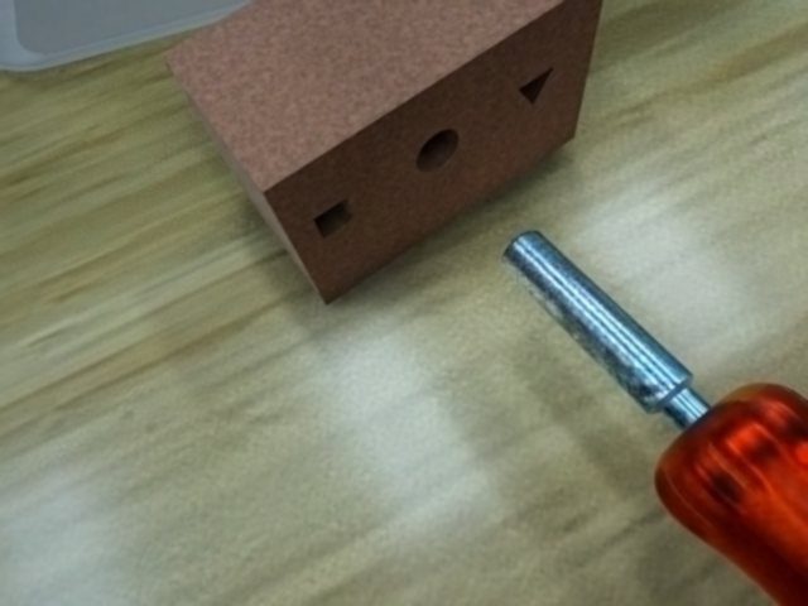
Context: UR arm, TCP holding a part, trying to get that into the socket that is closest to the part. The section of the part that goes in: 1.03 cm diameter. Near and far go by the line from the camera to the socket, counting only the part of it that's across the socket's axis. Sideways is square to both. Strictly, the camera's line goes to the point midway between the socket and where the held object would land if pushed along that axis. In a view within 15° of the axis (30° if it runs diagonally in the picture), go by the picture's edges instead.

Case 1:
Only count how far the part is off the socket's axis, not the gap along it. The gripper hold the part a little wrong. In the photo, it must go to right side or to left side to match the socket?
Right side
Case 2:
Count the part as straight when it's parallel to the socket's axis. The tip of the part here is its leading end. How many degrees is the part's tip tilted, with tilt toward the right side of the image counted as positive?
-3°
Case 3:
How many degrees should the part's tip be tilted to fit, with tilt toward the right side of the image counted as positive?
3°
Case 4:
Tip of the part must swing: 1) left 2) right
2
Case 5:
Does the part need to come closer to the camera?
Yes.
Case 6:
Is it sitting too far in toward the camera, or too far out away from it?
Too far out away from it
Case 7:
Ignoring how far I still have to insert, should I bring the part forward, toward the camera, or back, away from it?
I should bring it forward.
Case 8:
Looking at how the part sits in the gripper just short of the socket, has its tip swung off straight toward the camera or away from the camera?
Its tip has swung 4° away from the camera.
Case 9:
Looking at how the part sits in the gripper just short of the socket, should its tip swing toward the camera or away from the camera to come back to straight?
Its tip should swing 4° toward the camera.
